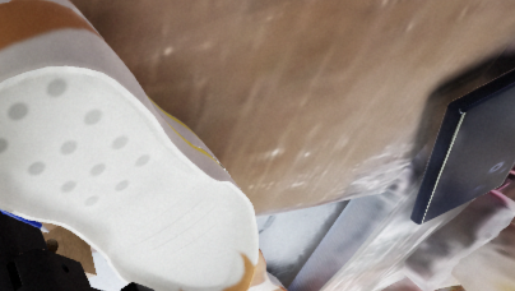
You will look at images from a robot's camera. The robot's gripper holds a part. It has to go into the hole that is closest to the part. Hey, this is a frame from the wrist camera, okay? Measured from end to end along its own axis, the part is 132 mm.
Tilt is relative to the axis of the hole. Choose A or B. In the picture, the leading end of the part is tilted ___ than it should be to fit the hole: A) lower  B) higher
A
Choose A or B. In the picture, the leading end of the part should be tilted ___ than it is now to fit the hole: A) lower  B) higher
B
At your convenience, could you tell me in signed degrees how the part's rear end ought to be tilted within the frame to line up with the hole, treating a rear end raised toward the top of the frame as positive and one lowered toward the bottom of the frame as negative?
-7°
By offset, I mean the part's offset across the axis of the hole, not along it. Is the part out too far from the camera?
No
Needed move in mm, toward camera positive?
-5.6 mm
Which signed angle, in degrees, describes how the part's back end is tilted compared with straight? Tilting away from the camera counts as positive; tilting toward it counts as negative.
+14°
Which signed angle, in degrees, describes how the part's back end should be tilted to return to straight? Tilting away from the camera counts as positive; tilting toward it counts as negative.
-14°
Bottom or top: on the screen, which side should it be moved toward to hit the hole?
bottom
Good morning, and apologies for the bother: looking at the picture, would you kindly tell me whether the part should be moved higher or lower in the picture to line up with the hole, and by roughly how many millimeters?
Lower, by 7.5 mm
